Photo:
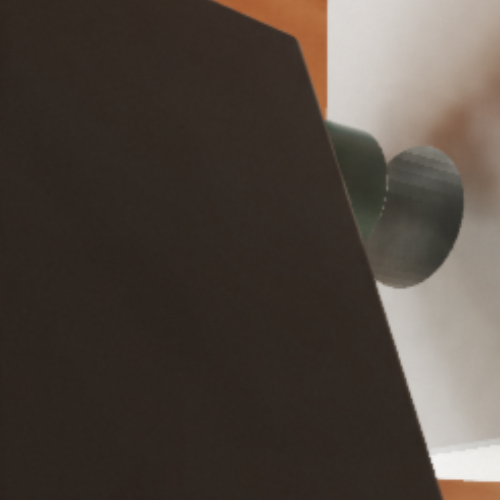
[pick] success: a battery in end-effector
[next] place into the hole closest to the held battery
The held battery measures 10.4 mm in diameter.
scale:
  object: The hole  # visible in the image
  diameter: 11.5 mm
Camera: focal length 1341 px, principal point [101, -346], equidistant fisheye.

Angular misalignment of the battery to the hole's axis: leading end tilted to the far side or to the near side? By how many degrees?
1° to the near side

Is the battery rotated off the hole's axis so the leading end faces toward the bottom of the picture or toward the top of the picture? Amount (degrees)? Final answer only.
1° up

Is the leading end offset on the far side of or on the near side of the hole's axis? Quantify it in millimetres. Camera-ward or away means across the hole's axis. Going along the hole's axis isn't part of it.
0.8 mm to the far side

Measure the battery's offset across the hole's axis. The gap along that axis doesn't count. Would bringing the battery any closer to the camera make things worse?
No

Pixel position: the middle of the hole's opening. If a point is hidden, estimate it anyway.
[409, 216]

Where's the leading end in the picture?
[346, 195]

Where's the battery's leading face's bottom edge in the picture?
[327, 260]

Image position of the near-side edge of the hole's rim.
[460, 229]

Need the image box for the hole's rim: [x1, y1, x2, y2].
[359, 146, 463, 288]

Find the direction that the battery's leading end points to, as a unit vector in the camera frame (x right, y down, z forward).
[0.85, 0.39, 0.35]

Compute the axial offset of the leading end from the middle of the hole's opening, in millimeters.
6.2

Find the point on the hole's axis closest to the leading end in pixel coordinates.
[351, 202]

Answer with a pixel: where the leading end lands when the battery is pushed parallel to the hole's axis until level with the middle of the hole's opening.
[404, 210]
